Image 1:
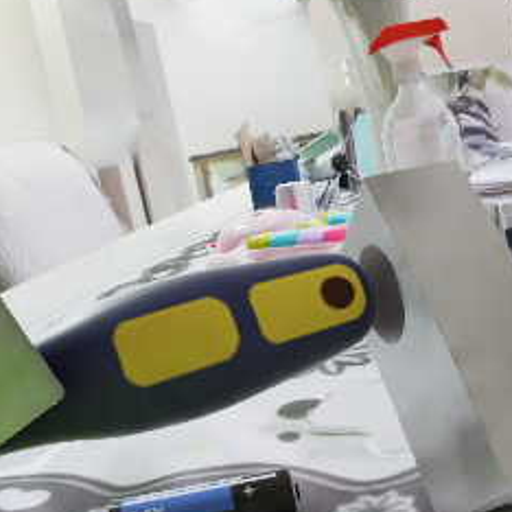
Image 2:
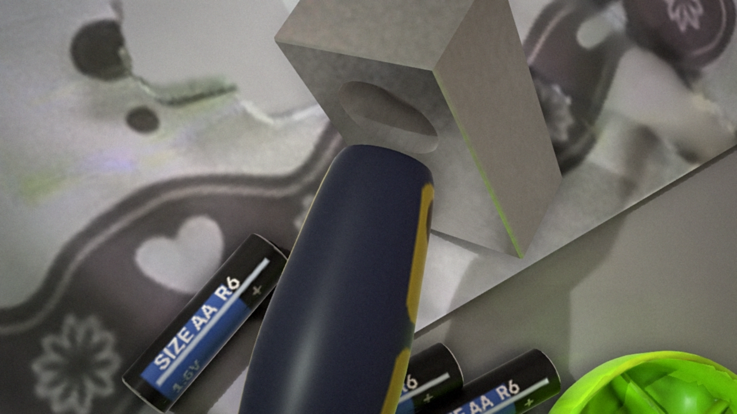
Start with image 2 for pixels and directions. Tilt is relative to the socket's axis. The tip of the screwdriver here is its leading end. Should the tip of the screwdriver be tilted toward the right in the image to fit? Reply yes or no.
yes
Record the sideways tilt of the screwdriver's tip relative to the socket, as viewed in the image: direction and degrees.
Left, 14°
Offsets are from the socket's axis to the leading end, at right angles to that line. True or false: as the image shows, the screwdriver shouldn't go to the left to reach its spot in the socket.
False
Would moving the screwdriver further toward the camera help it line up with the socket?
No
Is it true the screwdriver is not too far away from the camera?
Yes
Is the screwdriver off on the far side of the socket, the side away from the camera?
No
